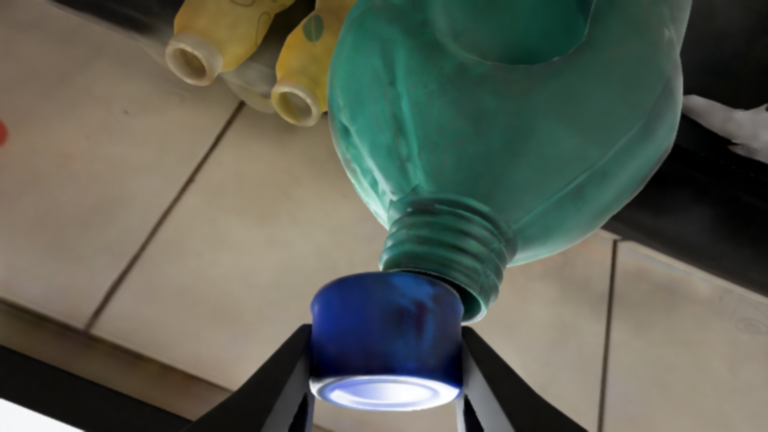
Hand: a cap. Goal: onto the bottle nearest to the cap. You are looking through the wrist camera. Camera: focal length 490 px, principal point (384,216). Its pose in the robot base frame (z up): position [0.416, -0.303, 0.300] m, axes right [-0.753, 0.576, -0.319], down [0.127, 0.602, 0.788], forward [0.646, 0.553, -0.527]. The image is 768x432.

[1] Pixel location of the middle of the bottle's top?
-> (431,298)
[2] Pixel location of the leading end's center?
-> (386,304)
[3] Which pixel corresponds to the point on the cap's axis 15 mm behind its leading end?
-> (386,369)
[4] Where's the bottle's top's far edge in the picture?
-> (422,318)
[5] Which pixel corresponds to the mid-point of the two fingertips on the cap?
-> (385,345)
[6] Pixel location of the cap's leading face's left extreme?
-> (311,300)
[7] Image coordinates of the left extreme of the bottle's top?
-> (377,279)
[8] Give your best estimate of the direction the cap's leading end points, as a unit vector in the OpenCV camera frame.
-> [0.02, -0.83, 0.56]
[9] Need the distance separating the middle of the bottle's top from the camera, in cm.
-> 12.1 cm
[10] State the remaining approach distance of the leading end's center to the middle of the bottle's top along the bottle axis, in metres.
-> 0.0068 m
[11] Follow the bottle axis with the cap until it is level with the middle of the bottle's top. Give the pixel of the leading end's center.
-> (395,279)
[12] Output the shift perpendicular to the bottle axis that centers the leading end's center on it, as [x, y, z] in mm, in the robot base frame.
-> [-4.7, 8.7, 0.0]
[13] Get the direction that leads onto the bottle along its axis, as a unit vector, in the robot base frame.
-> [0.00, 0.00, -1.00]
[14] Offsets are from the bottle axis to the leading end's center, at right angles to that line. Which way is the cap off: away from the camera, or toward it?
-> toward
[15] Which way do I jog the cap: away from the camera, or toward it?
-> away
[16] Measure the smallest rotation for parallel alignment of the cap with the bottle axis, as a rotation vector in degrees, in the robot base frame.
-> [11, 14, 0]
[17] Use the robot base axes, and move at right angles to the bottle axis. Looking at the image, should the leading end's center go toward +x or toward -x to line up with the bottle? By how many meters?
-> 0.0047 m -x
